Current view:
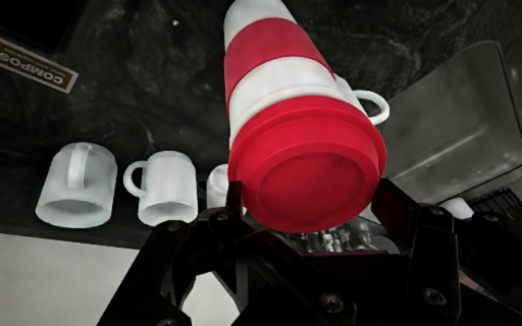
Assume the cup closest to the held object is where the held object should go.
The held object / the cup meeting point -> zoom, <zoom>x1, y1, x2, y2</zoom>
<zoom>220, 10, 470, 260</zoom>
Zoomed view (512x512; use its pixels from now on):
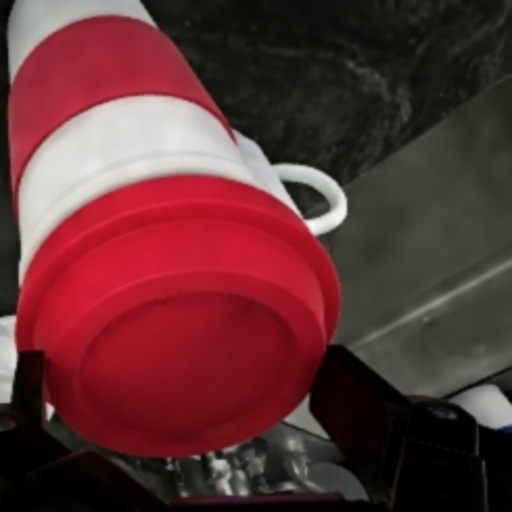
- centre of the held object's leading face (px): (169, 309)
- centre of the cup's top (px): (154, 276)
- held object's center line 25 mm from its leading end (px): (182, 367)
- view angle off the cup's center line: 52°
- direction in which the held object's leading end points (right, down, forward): [-0.04, -0.66, 0.75]
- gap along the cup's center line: 16.1 mm
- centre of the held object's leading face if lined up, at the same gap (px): (167, 314)
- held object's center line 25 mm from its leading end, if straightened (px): (191, 377)
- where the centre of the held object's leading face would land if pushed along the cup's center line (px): (156, 271)
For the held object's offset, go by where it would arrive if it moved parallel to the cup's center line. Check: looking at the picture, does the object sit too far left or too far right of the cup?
Too far right
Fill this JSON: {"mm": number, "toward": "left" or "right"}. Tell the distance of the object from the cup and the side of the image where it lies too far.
{"mm": 1.0, "toward": "right"}
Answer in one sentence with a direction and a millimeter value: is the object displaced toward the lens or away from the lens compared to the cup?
It is displaced 2.1 mm toward the lens.
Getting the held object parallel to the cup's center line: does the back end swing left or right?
right
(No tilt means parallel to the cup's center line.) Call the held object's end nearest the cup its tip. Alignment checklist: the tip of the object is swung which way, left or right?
right
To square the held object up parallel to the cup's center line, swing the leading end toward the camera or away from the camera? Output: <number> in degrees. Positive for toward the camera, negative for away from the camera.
14
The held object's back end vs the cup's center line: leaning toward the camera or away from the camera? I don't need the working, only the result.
toward
